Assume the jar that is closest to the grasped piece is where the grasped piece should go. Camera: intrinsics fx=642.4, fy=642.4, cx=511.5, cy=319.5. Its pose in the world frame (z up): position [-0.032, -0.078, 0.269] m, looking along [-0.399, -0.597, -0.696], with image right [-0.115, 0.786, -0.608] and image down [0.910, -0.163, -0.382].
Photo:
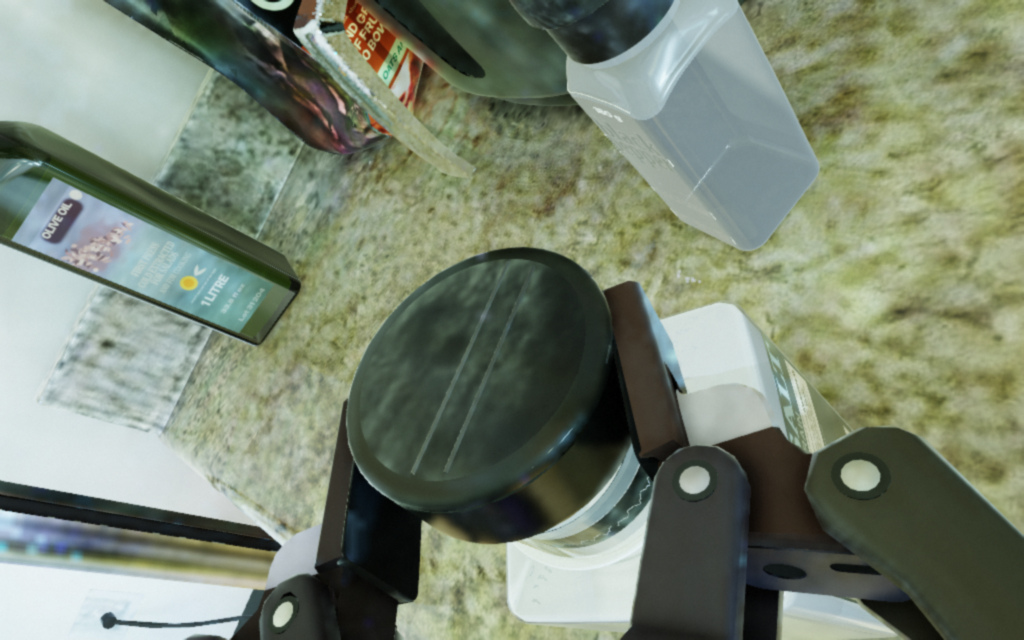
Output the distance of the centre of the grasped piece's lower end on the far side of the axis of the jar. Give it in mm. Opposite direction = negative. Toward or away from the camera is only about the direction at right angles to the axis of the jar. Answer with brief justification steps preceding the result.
Leading end at (513, 409), jar at (536, 421)
Gap along the axis ≈ 8.5 mm
Pushed straight on, it lands at (537, 421)
Its miss has a component of 0.7 px to the near side
Scale that way ≈ 3.65 px/mm
Offset = 0.7 / 3.65 = 0.2 mm
Final answer: -0.2

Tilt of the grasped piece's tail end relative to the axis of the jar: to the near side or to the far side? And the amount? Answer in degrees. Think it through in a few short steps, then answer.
Leading end at (513, 409)
10 mm back along its center line: (490, 384)
If it were straight, that would be at (481, 394)
The difference has a component of 2.3 px to the near side
At about 3.69 px/mm, that's 2.3 / 3.69 = 0.6 mm
Its tail end leans asin(0.6 / 10) = 3° that way, so its leading end points to the far side
Final answer: 3 deg to the near side

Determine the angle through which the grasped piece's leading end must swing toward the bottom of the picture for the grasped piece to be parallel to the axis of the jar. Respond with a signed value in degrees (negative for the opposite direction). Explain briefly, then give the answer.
Leading end at (513, 409)
10 mm back along its center line: (490, 384)
If it were straight, that would be at (481, 394)
The difference has a component of 12.4 px toward the top of the picture
At about 5.24 px/mm, that's 12.4 / 5.24 = 2.4 mm
Its tail end leans asin(2.4 / 10) = 14° that way, so its leading end points toward the bottom of the picture
Final answer: -14

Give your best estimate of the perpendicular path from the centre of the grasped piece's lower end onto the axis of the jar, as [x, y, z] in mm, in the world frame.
[0.0, -0.2, 0.0]

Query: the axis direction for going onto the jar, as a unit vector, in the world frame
[0.00, 0.00, -1.00]

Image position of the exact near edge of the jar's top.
(629, 464)

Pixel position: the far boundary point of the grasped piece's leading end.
(430, 368)

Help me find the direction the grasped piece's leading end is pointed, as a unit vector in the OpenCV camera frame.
[0.45, 0.57, 0.69]

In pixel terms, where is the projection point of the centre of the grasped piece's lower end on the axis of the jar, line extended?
(512, 409)
